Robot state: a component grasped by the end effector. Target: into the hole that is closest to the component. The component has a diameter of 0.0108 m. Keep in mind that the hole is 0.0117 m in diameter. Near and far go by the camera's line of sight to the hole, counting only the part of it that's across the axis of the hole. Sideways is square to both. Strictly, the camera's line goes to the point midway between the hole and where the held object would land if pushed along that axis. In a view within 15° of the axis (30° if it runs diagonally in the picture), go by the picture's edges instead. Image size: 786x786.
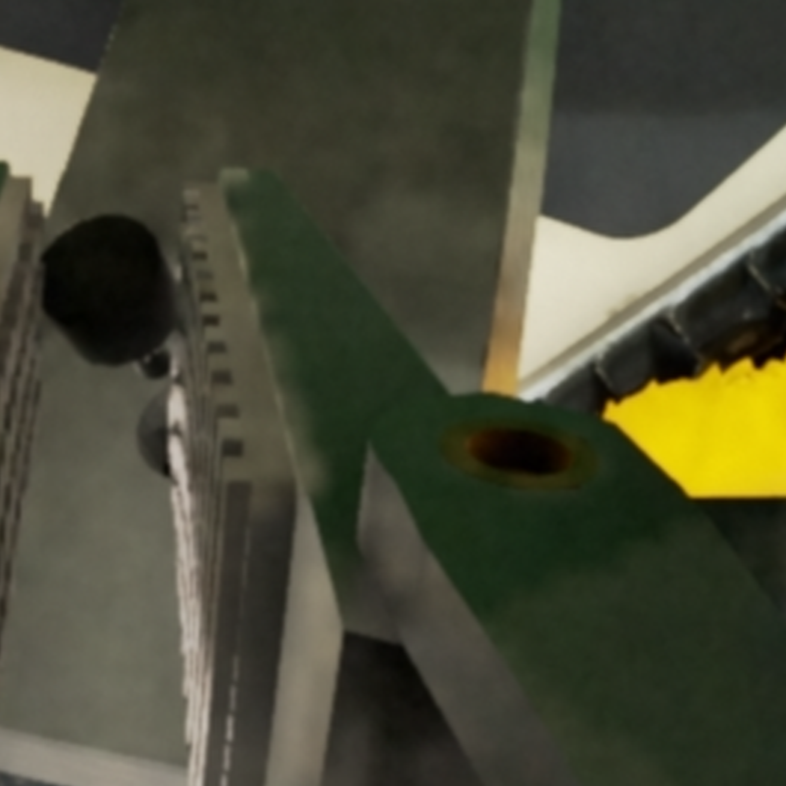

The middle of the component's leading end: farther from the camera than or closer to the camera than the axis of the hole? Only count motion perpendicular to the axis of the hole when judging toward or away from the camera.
Closer
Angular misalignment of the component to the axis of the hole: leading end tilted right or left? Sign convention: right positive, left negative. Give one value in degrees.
0.8
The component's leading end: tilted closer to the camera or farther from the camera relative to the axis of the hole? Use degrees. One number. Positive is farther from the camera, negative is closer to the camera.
-1.1
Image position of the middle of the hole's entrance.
(190, 428)
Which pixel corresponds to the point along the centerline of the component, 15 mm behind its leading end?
(98, 273)
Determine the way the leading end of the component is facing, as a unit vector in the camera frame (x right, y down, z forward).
[0.32, 0.54, 0.78]
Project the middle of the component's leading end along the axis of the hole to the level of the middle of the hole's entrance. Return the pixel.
(213, 461)
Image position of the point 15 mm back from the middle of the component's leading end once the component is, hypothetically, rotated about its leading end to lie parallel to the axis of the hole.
(102, 274)
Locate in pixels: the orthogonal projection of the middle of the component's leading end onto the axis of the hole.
(132, 330)
